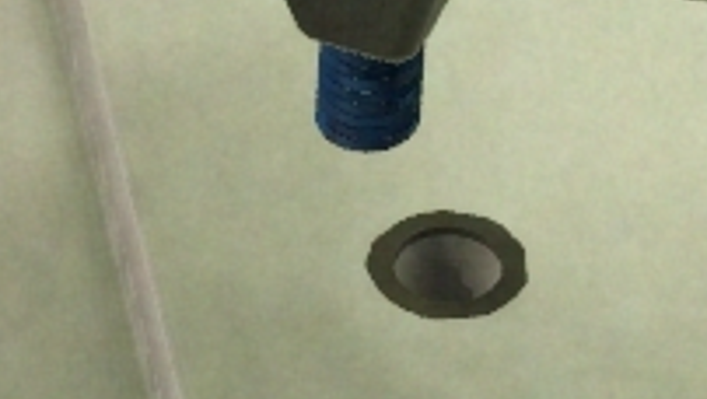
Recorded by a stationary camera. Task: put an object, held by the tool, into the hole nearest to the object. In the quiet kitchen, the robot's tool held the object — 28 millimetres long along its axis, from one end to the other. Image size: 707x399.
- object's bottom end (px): (367, 120)
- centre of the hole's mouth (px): (448, 264)
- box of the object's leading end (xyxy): [314, 84, 420, 157]
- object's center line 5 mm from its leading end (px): (370, 74)
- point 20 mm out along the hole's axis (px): (454, 82)
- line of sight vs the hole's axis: 46°
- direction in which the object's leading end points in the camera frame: [-0.05, 0.72, 0.69]
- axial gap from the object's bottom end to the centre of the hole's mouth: 17.7 mm
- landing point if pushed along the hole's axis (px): (363, 281)
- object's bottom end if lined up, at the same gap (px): (453, 103)
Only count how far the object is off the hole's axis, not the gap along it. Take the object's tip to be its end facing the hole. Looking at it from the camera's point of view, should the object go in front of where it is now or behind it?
behind
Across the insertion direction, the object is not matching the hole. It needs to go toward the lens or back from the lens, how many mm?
Back from the lens, 2.2 mm.
